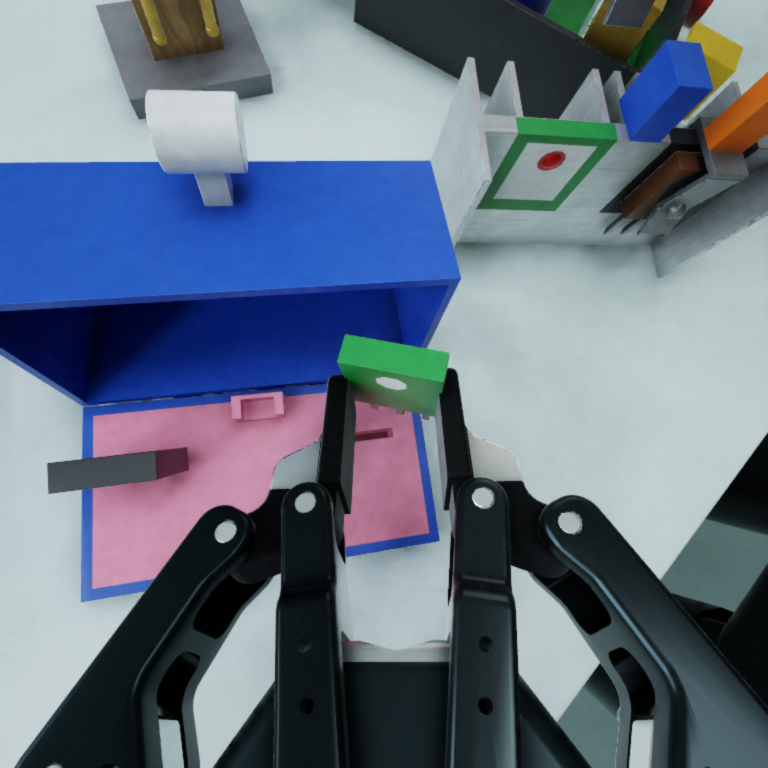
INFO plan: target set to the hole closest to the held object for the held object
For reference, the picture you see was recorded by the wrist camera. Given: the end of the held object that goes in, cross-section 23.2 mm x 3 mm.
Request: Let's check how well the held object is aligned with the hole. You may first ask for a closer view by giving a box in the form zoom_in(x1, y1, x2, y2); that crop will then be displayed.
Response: zoom_in(280, 290, 540, 550)
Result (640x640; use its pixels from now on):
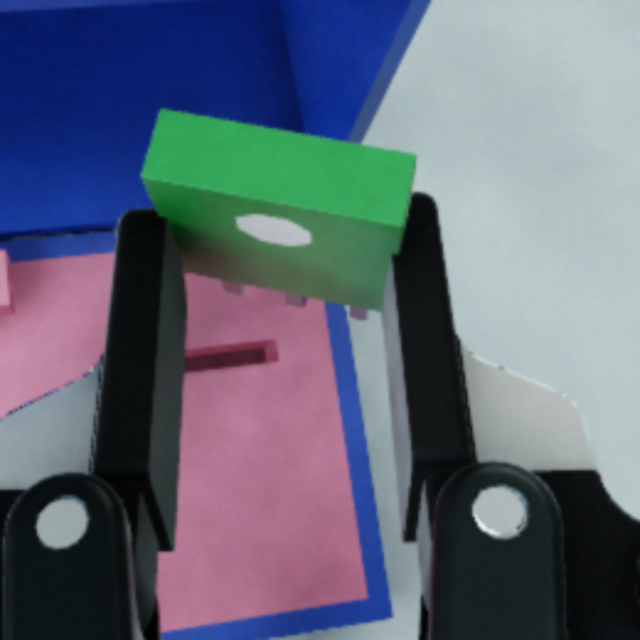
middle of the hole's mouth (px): [208, 358]
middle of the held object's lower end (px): [298, 304]
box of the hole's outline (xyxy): [137, 340, 277, 378]
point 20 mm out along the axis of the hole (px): [222, 345]
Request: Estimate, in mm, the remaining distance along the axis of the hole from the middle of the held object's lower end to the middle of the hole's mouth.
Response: Can't tell exactly when looking along the axis: about 4 to 24 mm. A side view would settle it.
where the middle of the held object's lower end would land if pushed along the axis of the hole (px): [277, 320]
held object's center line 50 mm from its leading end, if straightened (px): [381, 237]
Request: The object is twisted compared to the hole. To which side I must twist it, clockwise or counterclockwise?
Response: Counterclockwise
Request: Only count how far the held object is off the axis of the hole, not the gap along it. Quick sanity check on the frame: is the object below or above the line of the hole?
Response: Above
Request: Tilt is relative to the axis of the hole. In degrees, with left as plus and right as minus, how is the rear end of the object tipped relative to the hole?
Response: +13°
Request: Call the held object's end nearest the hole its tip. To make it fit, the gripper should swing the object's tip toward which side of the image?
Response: Left
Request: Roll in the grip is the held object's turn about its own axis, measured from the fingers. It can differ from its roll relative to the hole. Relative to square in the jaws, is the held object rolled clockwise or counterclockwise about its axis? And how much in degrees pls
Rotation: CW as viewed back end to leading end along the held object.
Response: clockwise, 15 deg
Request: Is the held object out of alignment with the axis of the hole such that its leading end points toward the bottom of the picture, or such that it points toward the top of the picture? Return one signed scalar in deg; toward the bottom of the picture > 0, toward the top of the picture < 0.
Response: 8
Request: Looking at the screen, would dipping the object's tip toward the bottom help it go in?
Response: No
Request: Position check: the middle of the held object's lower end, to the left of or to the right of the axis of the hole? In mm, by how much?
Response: right, 12 mm
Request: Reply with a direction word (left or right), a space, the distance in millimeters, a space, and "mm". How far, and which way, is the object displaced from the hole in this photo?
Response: right 12 mm
